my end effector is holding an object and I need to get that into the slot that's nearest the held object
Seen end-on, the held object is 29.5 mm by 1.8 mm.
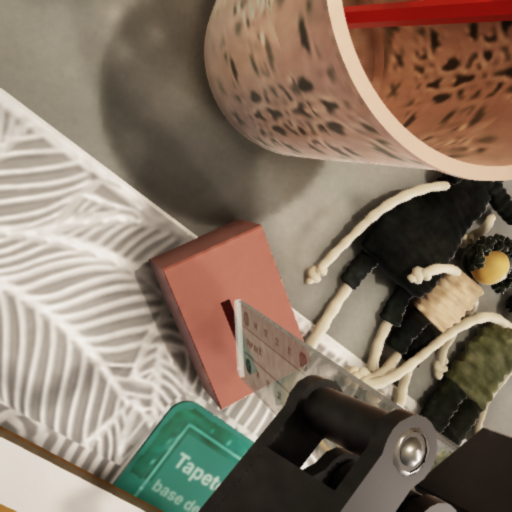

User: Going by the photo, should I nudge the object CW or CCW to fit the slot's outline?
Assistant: Nudge it 19° CCW.

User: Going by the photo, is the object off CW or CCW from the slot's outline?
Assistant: It's off 19° CW.

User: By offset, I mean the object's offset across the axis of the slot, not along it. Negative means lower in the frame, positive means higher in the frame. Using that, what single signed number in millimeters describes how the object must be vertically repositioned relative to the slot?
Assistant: -1 mm

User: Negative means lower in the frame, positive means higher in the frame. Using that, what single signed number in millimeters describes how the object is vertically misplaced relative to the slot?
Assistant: +1 mm

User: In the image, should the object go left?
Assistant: No
